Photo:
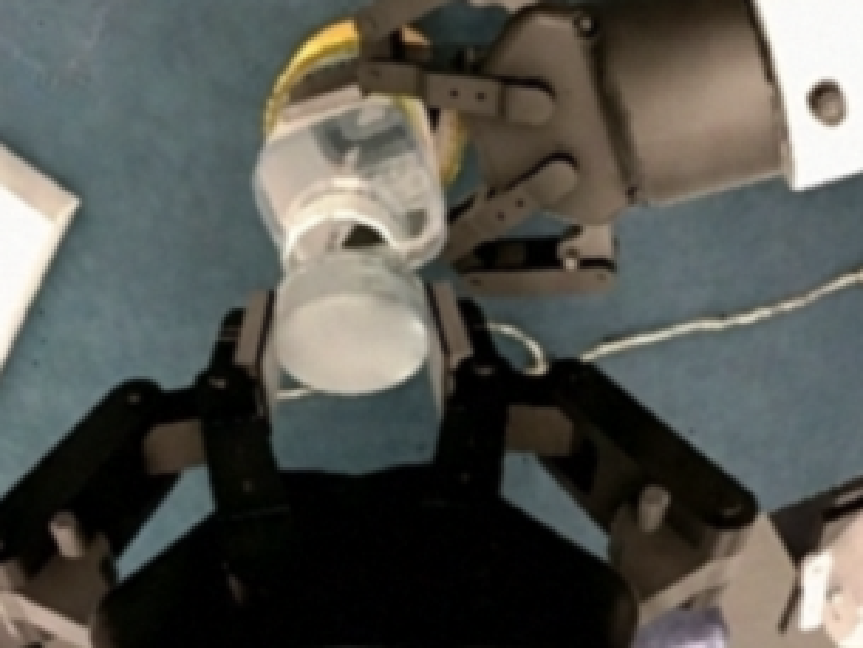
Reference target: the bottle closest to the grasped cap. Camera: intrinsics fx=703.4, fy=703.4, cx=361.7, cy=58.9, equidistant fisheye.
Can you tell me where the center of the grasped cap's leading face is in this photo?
[350, 301]

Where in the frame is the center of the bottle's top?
[342, 267]

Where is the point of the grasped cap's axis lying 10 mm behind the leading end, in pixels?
[352, 328]

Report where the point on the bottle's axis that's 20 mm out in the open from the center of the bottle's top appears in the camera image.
[337, 303]

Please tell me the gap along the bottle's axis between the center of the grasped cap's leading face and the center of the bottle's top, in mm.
9.6

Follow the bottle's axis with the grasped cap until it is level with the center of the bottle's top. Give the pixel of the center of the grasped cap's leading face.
[352, 284]

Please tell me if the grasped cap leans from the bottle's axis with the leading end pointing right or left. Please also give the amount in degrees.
6.5° left

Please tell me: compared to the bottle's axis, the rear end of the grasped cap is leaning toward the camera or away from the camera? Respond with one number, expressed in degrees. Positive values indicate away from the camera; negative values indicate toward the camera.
13.6

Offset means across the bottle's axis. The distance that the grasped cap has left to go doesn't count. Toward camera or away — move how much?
5.4 mm toward the camera.

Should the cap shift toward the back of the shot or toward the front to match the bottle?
Toward the front
